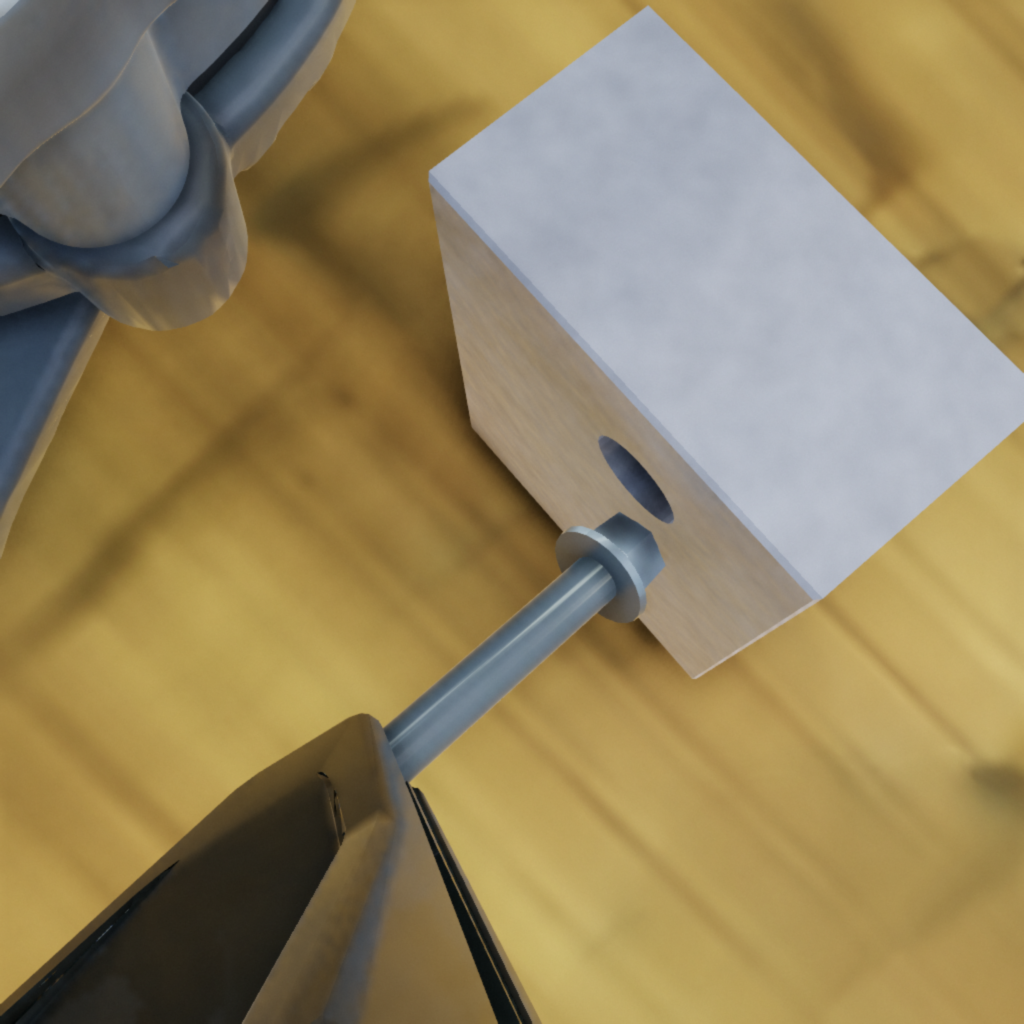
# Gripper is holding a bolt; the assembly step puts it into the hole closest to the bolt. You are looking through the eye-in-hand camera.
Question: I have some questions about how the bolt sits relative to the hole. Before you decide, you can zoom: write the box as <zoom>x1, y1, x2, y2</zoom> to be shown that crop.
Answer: <zoom>330, 240, 910, 820</zoom>
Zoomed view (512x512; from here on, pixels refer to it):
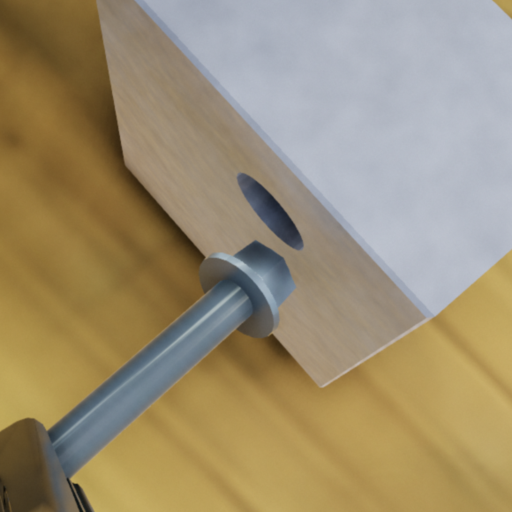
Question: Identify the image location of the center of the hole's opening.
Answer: (269, 211)
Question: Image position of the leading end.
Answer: (271, 266)
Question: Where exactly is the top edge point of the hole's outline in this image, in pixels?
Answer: (237, 173)
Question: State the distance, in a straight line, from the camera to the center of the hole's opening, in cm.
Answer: 11.6 cm
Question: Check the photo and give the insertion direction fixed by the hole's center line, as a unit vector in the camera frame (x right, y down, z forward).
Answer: [0.77, -0.63, 0.14]
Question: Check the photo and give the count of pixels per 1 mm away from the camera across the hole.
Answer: 2.0
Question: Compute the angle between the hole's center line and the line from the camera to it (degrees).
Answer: 76
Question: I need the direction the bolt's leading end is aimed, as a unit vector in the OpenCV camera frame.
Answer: [0.69, -0.55, 0.47]
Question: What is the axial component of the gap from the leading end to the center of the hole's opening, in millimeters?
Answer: 5.9
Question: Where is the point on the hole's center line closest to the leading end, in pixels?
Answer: (232, 243)
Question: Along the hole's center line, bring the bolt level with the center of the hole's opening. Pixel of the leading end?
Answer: (312, 231)
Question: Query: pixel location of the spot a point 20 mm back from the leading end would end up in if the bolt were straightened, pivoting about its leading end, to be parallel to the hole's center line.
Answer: (128, 386)
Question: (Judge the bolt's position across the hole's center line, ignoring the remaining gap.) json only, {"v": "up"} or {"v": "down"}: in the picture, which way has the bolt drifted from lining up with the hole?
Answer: {"v": "down"}
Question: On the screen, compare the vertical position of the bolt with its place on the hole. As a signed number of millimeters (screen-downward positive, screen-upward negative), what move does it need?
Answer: -4.8 mm
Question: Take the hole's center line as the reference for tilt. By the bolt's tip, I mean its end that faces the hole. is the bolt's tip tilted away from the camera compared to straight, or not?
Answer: yes
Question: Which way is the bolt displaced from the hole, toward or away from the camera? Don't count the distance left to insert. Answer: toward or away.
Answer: toward
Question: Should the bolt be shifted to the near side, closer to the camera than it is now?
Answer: No
